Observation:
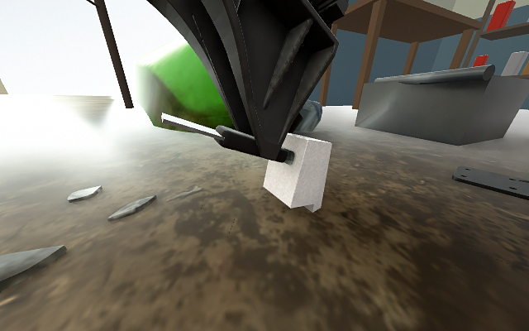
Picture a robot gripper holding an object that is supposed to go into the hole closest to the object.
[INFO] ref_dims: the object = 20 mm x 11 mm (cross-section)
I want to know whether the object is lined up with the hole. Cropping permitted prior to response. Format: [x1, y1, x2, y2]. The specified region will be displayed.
[200, 100, 320, 220]
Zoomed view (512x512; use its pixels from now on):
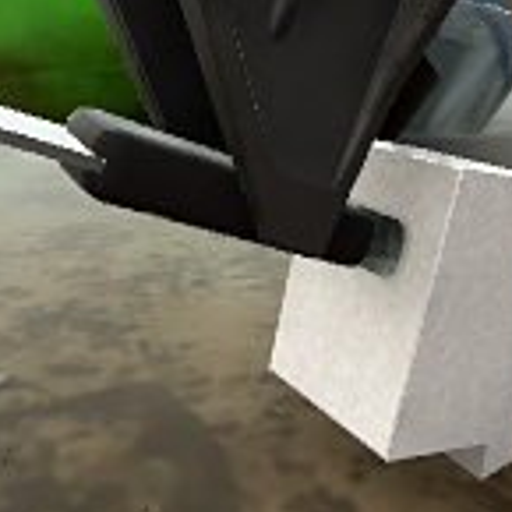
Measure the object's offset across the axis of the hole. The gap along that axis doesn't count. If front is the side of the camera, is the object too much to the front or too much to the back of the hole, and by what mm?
Too much to the front, 3 mm.
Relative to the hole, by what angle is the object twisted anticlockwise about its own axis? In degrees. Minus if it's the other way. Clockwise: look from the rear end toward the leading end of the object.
-5
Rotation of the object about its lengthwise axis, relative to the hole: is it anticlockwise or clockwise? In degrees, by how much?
5° clockwise
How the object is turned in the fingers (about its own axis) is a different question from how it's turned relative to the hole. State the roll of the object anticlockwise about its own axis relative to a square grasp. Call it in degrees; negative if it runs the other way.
-10
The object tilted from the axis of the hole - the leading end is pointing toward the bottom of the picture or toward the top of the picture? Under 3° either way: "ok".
down
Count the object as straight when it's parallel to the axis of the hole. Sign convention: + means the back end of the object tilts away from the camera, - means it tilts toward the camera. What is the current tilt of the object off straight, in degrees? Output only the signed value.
-2
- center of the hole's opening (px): (366, 238)
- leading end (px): (348, 231)
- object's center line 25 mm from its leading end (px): (244, 199)
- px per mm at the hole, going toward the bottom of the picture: 4.9
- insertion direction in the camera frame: [0.82, 0.02, 0.57]
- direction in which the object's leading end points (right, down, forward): [0.78, 0.18, 0.60]
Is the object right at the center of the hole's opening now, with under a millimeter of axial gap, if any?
no
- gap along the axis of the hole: 8 mm
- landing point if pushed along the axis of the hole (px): (376, 233)
